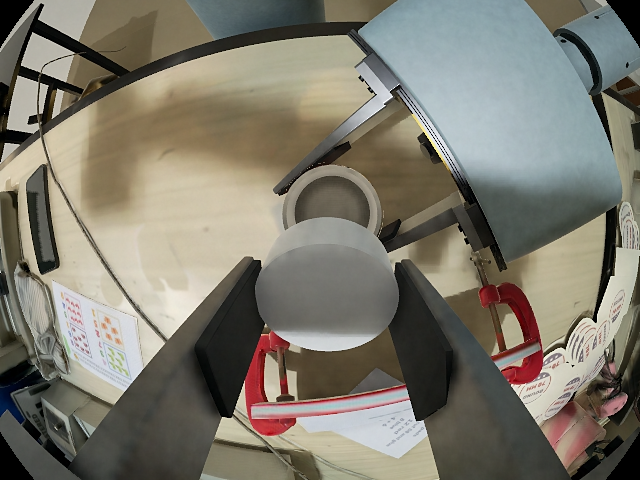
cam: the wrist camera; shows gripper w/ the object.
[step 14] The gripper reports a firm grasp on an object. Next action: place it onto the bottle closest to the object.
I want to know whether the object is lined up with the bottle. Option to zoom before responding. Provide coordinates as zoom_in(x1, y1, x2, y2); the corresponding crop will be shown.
zoom_in(160, 100, 480, 420)
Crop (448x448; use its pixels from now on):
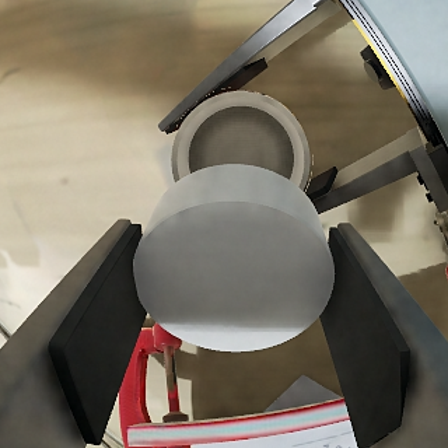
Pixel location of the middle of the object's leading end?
(234, 245)
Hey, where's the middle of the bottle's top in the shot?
(240, 161)
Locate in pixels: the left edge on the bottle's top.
(170, 161)
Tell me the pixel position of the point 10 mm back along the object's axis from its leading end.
(233, 266)
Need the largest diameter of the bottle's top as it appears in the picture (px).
140
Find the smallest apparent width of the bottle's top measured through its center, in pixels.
138
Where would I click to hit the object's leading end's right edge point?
(321, 246)
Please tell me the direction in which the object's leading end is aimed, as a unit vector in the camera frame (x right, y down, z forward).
[0.05, -0.46, 0.88]
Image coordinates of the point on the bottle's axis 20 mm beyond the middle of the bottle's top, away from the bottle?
(240, 163)
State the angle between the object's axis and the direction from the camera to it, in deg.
36
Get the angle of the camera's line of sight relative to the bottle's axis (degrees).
2
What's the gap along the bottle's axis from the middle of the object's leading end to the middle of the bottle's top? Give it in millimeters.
Hard to tell when looking along the axis: about 6 to 19 mm. A side view would settle it.
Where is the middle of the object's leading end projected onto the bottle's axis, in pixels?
(240, 162)
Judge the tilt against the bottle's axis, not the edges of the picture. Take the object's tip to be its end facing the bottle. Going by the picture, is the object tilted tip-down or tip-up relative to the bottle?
tip-up
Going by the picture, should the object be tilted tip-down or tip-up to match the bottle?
tip-down
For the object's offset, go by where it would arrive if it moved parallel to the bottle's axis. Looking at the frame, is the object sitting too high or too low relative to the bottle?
Too low
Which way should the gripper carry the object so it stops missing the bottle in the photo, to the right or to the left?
It should carry it to the right.
